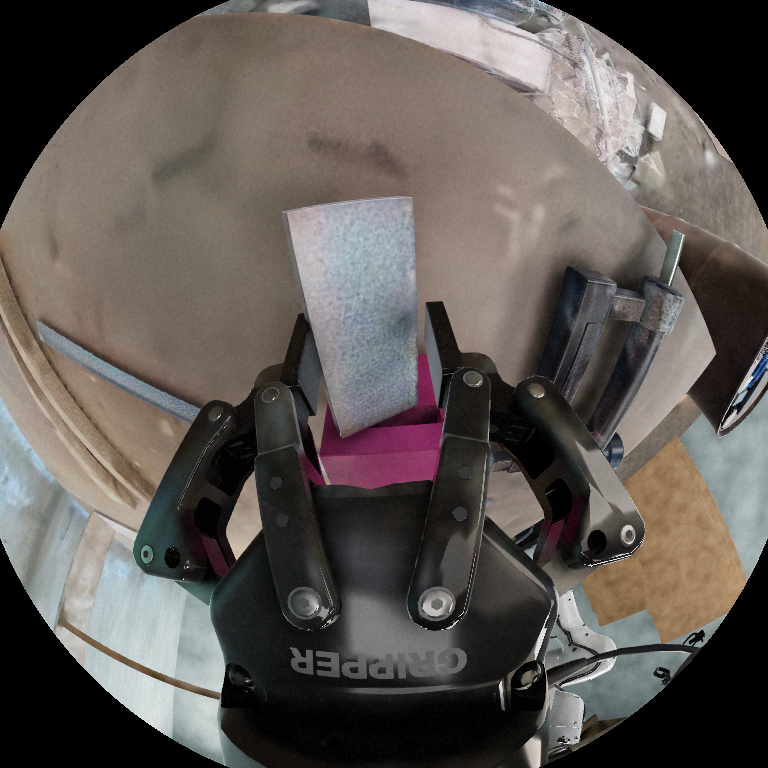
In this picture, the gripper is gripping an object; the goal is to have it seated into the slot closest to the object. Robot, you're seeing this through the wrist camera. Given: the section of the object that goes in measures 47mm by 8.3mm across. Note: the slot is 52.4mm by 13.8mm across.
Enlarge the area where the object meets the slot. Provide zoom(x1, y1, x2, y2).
zoom(210, 110, 600, 500)
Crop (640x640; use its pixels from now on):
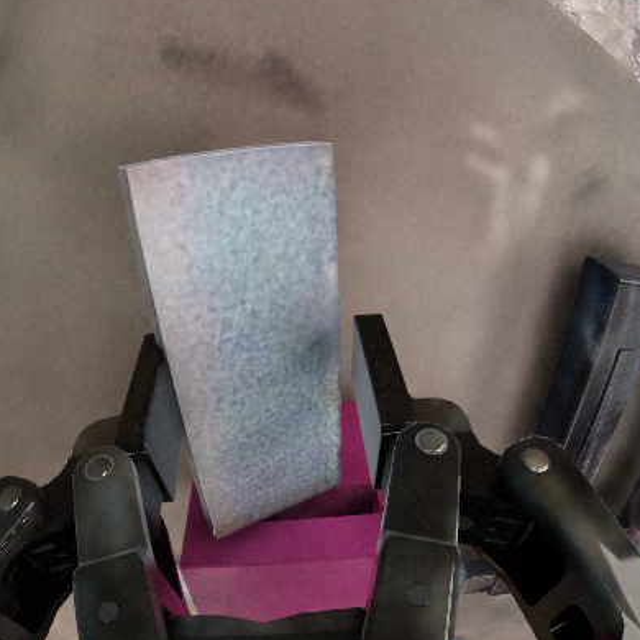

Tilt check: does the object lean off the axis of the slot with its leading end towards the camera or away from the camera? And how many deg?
0.3° away

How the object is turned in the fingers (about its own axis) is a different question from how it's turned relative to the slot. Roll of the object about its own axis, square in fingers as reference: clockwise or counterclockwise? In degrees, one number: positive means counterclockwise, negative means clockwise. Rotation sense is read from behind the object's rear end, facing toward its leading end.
27.4

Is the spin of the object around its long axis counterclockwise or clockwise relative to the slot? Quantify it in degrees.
27.4° counterclockwise

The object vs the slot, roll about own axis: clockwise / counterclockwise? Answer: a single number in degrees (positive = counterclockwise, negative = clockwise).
27.4

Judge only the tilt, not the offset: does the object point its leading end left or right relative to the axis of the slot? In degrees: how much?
0.2° right

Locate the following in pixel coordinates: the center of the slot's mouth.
[300, 503]

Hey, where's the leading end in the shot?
[276, 504]

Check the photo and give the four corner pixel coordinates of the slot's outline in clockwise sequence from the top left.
[223, 494], [375, 483], [381, 512], [221, 524]

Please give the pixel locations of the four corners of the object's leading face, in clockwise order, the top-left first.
[207, 524], [328, 470], [341, 483], [217, 541]

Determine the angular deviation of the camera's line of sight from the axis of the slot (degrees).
43.1

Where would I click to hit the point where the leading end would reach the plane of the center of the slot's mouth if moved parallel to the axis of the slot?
[276, 506]
